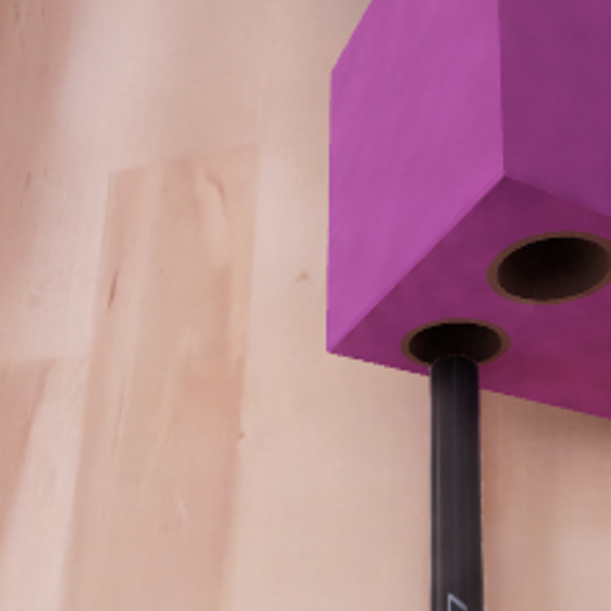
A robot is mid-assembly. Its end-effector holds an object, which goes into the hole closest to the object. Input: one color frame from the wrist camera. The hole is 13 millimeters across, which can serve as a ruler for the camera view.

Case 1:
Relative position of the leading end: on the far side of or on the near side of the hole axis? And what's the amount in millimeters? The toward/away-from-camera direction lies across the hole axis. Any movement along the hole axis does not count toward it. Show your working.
Leading end at (454, 357), hole at (455, 345)
Gap along the axis ≈ 0.2 mm
Pushed straight in, it lands at (453, 356)
Its miss has a component of 10.4 px to the far side
Scale that way ≈ 3.26 px/mm
Offset = 10.4 / 3.26 = 3.2 mm
=> 3.2 mm to the far side
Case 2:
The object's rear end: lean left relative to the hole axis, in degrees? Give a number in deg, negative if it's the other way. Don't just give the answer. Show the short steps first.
Leading end at (454, 357)
30 mm back along its center line: (456, 563)
If it were straight, that would be at (457, 562)
The difference has a component of 1.2 px left
At about 7.34 px/mm, that's 1.2 / 7.34 = 0.2 mm
Its rear end leans asin(0.2 / 30) = 0° that way
=> 0
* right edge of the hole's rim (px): (502, 343)
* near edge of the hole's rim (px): (454, 322)
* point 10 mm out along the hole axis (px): (456, 413)
